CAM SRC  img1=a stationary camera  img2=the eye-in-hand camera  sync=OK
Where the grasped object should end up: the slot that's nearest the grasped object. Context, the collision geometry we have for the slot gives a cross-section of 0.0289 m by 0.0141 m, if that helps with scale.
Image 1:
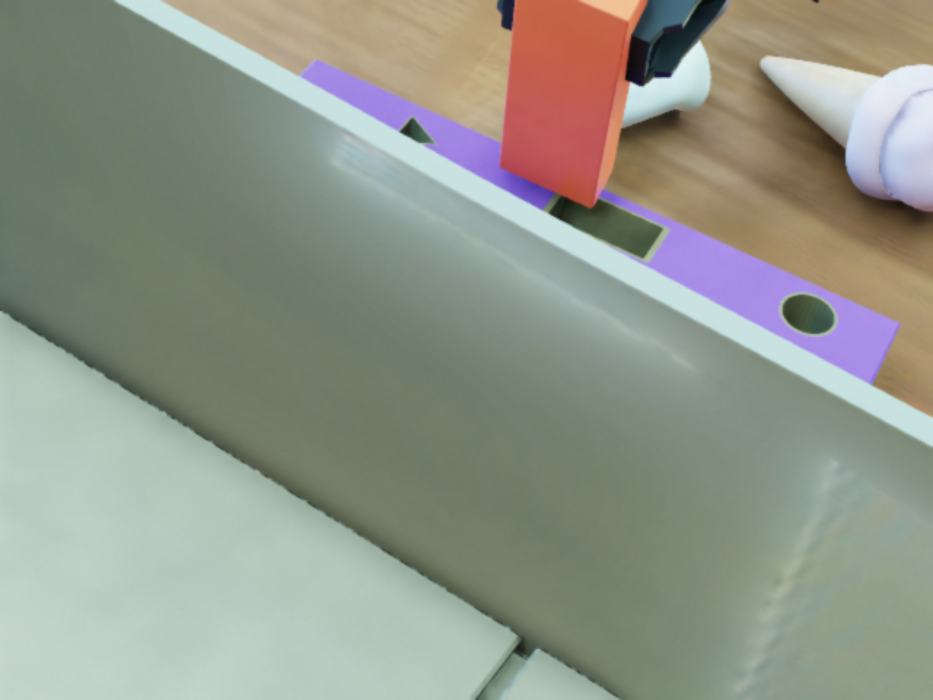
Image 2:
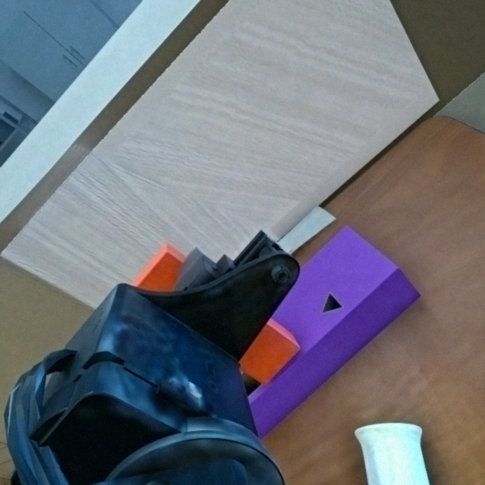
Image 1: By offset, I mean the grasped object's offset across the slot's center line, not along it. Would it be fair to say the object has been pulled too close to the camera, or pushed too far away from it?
pushed

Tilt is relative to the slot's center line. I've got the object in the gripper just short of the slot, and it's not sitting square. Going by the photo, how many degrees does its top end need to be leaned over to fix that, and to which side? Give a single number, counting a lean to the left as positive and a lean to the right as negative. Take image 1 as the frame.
-2°

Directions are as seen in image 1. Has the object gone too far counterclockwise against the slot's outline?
Yes

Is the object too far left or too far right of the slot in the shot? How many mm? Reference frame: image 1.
Left, 16.6 mm

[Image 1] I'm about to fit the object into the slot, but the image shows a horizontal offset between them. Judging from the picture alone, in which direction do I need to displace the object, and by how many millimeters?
Right, 16.6 mm.

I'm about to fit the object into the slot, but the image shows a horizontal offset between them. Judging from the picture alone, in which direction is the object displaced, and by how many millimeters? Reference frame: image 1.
Left, 16.6 mm.

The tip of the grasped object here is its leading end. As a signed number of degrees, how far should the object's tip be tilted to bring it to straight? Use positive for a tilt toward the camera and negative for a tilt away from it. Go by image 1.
+18°

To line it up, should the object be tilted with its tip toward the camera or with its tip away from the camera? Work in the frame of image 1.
Tilt it 18° with its tip toward the camera.

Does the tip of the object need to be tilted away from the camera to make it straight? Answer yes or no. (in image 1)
no
